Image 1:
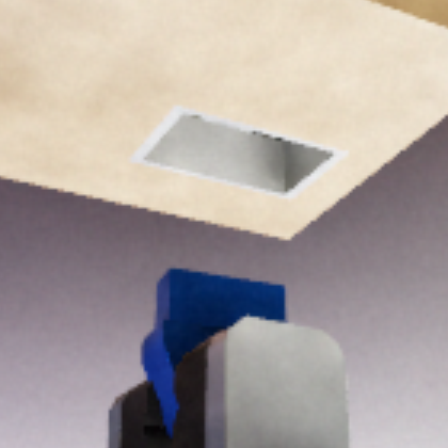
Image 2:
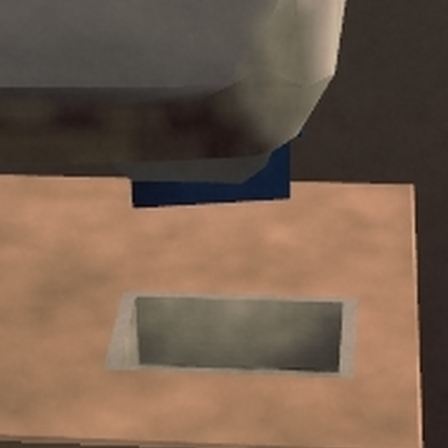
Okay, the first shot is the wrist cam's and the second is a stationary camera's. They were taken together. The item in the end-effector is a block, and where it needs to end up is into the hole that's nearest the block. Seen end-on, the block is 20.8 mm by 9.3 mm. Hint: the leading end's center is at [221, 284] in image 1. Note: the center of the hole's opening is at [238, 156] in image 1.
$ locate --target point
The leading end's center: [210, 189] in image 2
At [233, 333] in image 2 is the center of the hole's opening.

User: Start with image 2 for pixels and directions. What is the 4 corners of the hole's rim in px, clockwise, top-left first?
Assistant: [132, 295], [343, 302], [341, 372], [119, 364]

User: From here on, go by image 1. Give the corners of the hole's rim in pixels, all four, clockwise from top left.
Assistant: [180, 110], [336, 152], [287, 195], [141, 160]

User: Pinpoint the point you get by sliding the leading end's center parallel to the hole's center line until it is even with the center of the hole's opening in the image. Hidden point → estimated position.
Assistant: [219, 158]

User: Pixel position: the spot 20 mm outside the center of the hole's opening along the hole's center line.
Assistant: [241, 276]

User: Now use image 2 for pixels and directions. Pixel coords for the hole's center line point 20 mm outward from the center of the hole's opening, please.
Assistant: [232, 190]

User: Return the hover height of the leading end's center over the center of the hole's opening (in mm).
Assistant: 21 mm

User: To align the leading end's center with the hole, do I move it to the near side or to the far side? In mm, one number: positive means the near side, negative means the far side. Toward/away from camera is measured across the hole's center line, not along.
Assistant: -2

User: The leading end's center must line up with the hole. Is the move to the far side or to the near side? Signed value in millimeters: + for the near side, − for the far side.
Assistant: -2

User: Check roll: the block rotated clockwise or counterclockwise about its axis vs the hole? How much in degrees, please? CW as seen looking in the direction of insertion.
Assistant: counterclockwise, 6.8°

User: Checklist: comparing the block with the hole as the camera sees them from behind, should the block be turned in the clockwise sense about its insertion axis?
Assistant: Yes

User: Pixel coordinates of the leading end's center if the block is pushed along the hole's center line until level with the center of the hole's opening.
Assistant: [212, 341]

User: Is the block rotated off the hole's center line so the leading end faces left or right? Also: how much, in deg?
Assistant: right, 1.3°

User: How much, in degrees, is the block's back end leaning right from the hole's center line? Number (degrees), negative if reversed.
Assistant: -1.3

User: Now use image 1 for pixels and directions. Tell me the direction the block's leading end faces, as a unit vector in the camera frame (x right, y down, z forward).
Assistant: [0.01, -0.94, 0.34]
